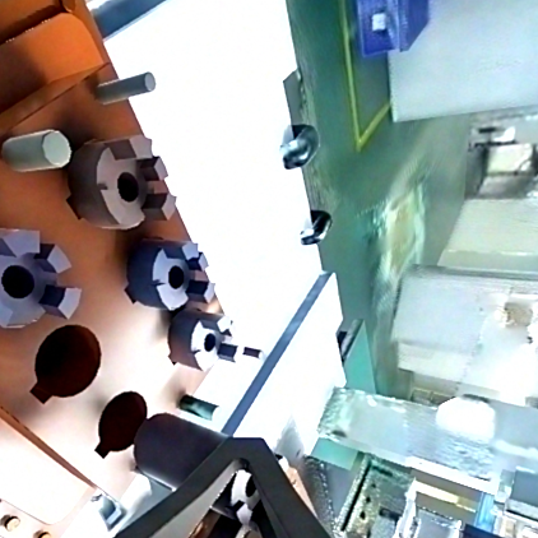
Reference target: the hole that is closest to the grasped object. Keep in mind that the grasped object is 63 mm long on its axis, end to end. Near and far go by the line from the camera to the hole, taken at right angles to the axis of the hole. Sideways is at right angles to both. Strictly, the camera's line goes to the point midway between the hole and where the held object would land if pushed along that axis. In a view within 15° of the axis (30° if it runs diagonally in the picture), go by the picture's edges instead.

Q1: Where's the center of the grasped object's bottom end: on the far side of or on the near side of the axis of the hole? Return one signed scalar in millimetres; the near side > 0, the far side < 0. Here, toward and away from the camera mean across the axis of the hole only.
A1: -7.1
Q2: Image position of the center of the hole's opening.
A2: [122, 425]
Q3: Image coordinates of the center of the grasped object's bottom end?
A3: [155, 441]
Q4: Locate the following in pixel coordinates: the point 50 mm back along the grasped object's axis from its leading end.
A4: [248, 482]
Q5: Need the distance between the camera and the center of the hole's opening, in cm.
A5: 19.7 cm
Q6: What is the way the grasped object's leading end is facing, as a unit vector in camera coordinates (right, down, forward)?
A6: [-0.79, -0.20, 0.58]
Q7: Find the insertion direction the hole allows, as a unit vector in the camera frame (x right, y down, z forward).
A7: [-0.79, -0.20, 0.58]
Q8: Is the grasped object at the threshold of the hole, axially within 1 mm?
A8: No
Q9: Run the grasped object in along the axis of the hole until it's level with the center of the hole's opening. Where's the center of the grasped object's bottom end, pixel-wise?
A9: [131, 430]
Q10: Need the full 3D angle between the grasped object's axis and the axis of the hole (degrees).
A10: 0.2°
